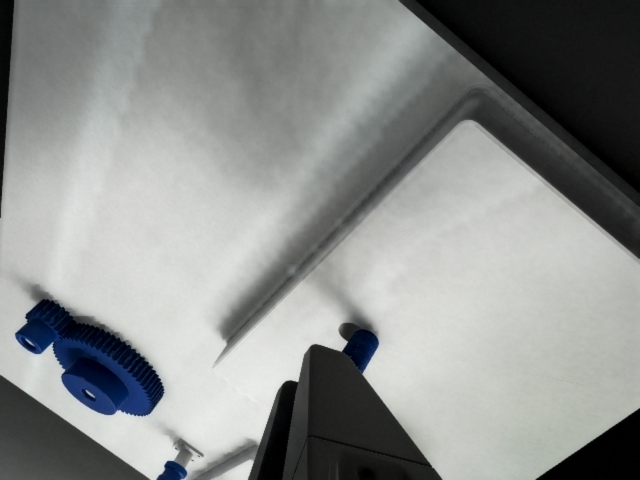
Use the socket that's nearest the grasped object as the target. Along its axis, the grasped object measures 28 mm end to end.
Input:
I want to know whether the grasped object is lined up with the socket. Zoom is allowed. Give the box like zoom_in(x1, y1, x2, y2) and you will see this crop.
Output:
zoom_in(310, 280, 430, 400)
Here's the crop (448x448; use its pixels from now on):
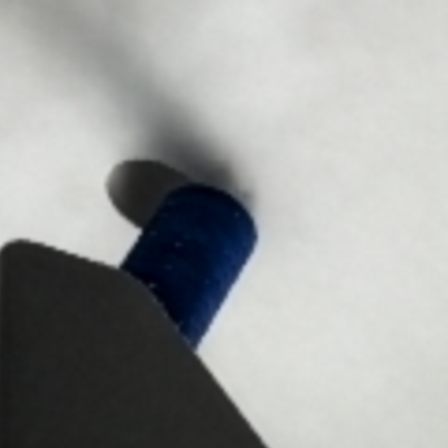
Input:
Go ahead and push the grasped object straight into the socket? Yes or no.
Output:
No. Tilt the grasped object's rear end 6° right and 12° away from the camera, pivoting on its leading end. Shift the grasped object 4 mm left and 2 mm away from the camera. Then push it straight in.
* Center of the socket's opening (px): (157, 200)
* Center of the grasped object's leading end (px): (208, 224)
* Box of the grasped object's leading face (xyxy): [161, 180, 257, 266]
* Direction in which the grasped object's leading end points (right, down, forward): [0.43, -0.41, 0.81]
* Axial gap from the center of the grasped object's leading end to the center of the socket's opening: 1 mm
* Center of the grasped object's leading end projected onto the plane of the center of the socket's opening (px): (213, 212)
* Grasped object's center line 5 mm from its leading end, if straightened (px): (187, 271)
